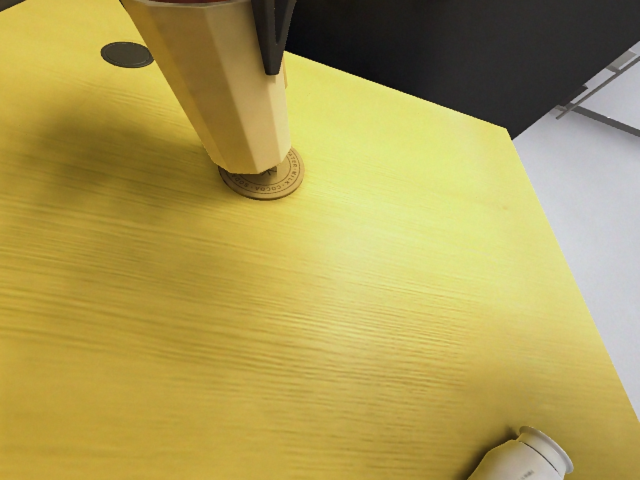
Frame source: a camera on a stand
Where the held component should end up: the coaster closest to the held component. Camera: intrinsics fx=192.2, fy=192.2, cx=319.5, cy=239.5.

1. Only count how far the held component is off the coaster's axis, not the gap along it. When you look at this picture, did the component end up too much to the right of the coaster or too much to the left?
left

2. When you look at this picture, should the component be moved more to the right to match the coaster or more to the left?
right

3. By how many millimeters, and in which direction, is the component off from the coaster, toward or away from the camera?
2.3 mm toward the camera

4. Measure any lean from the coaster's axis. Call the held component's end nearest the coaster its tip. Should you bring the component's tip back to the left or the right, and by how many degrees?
The left, 10°

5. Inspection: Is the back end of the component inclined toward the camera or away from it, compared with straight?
The back end is inclined 6° away from the camera.

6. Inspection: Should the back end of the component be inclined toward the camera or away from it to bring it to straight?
The back end should be inclined 6° toward the camera.
